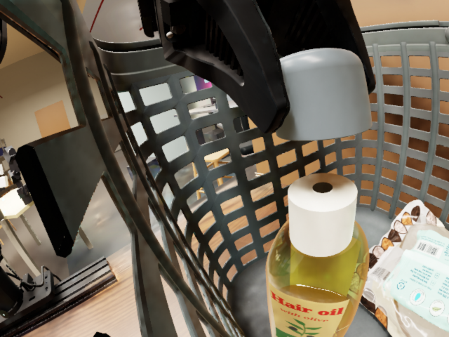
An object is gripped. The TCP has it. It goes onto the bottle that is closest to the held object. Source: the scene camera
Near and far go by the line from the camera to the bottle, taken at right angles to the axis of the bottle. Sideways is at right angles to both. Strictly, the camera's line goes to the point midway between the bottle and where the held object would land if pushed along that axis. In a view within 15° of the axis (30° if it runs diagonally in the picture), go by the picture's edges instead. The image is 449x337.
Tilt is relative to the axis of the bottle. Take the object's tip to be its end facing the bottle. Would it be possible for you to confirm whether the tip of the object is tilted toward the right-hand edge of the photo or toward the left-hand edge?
It is tilted toward the right-hand edge.
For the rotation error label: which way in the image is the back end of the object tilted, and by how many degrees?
Left, 3°
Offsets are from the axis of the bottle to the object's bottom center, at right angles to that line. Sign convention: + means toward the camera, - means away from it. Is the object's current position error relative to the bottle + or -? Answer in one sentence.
The error is -.
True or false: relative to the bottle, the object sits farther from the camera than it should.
True
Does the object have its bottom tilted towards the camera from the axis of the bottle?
yes
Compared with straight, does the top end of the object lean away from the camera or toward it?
away
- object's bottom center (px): (323, 127)
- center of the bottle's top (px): (322, 187)
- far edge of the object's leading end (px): (323, 119)
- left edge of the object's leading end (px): (277, 132)
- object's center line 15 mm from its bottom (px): (316, 83)
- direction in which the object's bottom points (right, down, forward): [0.24, 0.92, 0.31]
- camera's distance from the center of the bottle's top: 8.2 cm
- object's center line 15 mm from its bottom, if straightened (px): (319, 83)
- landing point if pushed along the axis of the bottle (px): (325, 185)
